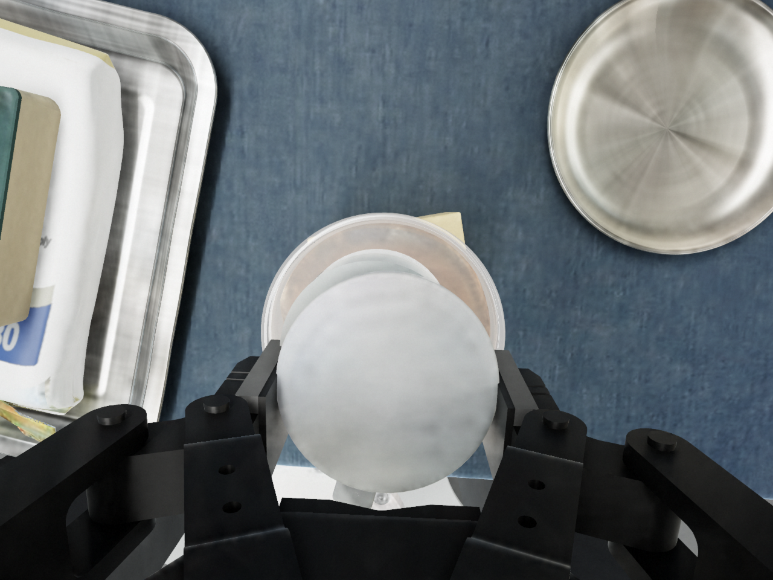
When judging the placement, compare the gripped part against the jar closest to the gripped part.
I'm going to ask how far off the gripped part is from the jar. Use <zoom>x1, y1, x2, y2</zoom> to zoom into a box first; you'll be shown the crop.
<zoom>250, 140, 660, 550</zoom>
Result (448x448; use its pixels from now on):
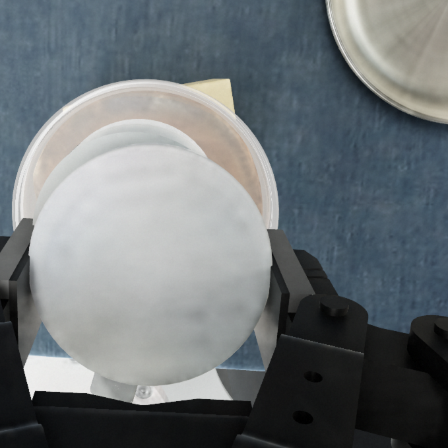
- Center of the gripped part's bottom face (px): (150, 257)
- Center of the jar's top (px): (132, 232)
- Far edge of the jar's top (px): (122, 329)
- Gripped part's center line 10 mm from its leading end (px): (149, 267)
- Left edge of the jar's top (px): (31, 221)
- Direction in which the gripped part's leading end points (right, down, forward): [0.01, -0.07, 1.00]
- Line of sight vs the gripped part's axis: 13°
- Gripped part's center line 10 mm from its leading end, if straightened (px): (149, 270)
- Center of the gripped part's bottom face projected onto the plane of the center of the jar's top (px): (150, 248)

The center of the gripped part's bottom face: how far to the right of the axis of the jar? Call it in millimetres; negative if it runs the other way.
4.7

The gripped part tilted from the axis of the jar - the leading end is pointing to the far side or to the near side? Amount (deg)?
Far side, 4°

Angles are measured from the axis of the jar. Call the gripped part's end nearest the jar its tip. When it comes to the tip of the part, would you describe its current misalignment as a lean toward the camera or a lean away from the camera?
Away

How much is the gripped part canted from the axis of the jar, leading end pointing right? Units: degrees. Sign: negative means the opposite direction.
0

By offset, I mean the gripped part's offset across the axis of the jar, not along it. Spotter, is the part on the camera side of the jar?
No

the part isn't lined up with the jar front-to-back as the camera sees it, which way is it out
back, away from the camera
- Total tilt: 4°
